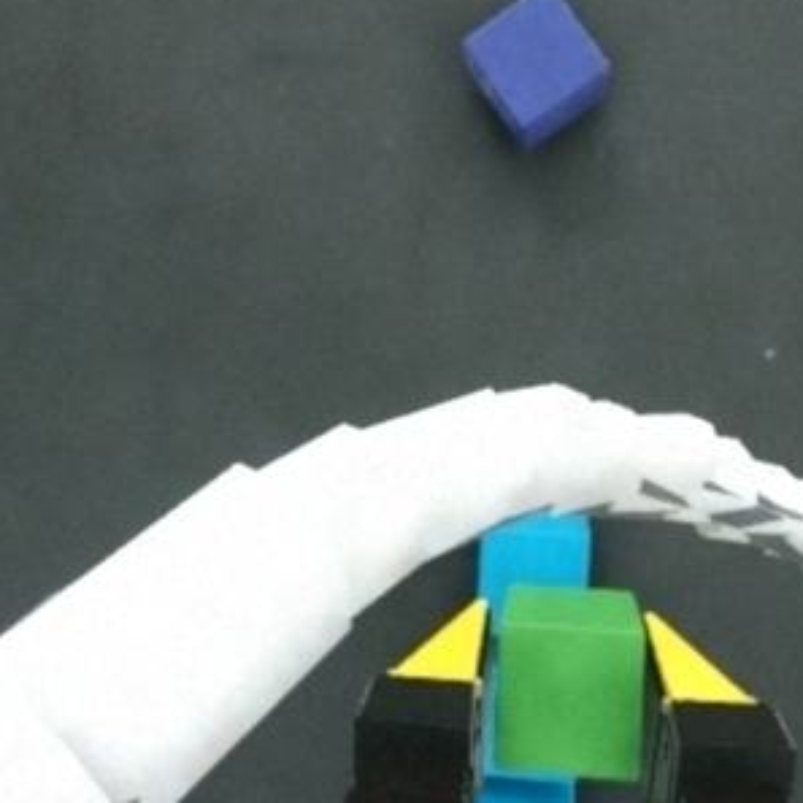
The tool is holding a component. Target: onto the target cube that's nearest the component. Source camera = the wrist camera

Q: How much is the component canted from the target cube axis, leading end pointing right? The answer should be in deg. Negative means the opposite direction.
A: 0
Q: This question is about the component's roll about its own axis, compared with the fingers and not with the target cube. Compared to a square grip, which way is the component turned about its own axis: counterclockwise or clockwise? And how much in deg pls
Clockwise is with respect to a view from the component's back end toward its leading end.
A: counterclockwise, 1°
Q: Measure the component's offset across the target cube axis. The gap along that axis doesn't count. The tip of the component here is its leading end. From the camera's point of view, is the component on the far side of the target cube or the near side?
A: The far side
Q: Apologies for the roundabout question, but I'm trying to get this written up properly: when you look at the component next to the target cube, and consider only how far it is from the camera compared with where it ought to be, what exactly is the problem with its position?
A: It's too far from the camera
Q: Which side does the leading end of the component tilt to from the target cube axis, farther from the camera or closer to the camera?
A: farther
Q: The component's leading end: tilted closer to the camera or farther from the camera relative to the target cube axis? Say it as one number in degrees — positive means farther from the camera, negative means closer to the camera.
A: 4
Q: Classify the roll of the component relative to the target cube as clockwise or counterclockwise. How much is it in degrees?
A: counterclockwise, 1°
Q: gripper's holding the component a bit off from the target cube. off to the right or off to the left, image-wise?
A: to the right
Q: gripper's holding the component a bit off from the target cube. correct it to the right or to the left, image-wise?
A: to the left
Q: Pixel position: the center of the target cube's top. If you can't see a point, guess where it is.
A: [532, 585]
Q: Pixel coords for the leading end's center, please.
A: [567, 649]
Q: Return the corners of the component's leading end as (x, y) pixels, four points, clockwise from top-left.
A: [509, 582], [632, 590], [627, 718], [503, 708]
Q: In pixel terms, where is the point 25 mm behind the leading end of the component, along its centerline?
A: [568, 692]
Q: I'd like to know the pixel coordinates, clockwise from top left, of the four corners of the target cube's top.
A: [481, 527], [590, 535], [583, 644], [475, 635]
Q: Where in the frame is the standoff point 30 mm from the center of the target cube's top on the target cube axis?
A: [527, 628]
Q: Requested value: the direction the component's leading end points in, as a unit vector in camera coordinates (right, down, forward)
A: [0.06, 0.06, 1.00]
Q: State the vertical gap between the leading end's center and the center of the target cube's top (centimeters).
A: 2.68 cm
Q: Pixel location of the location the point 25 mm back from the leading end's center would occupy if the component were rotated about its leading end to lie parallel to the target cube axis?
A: [568, 700]
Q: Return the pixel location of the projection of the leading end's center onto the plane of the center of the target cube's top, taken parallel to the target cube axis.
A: [567, 608]
